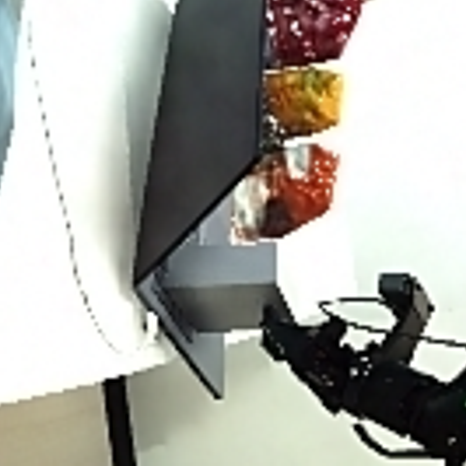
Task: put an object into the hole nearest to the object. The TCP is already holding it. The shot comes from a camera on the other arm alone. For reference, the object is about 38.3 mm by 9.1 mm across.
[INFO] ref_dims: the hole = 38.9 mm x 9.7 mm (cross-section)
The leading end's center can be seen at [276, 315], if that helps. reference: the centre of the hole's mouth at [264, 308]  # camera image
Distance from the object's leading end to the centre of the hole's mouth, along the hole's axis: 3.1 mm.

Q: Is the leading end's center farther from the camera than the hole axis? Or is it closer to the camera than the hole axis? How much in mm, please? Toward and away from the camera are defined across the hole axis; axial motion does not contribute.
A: Can't tell exactly from this view: probably between 16 mm closer and 13 mm farther. A closer look or another angle would help.
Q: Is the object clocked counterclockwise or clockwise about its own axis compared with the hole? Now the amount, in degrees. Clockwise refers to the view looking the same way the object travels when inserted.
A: Unclear from this view: somewhere between 22 degrees clockwise and 15 degrees counterclockwise. A closer look or another angle would help.
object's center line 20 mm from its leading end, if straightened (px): [276, 334]
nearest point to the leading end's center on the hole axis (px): [264, 311]
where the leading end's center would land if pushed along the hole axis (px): [276, 312]
